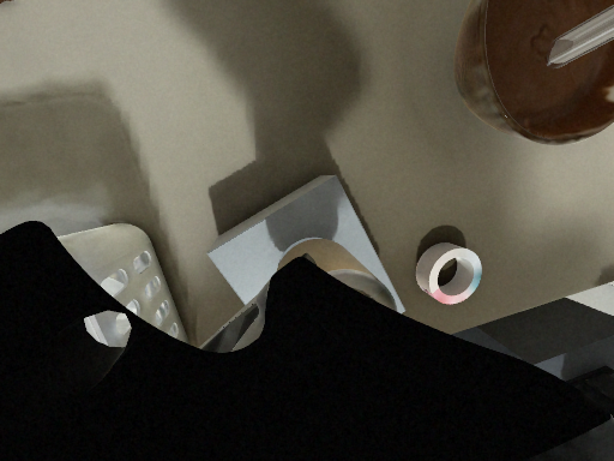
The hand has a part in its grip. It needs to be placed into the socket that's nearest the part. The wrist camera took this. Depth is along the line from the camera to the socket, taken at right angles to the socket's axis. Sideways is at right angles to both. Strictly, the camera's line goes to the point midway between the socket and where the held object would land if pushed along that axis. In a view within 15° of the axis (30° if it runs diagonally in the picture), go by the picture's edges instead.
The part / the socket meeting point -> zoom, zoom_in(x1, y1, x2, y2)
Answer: zoom_in(200, 200, 380, 380)
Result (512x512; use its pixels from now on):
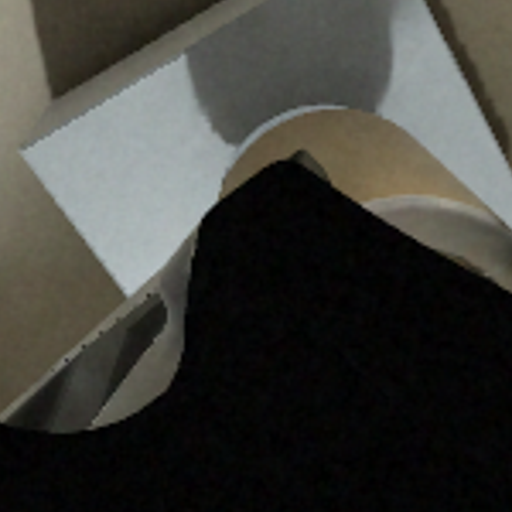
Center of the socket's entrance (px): (319, 201)
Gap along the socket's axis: 26.2 mm
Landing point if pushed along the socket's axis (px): (304, 172)
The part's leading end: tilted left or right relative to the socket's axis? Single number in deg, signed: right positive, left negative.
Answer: +2
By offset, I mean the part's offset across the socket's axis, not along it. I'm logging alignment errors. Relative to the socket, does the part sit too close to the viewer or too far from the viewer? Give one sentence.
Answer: It sits too close to the viewer.
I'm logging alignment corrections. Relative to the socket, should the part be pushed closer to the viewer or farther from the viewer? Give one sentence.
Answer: It should be pushed farther from the viewer.
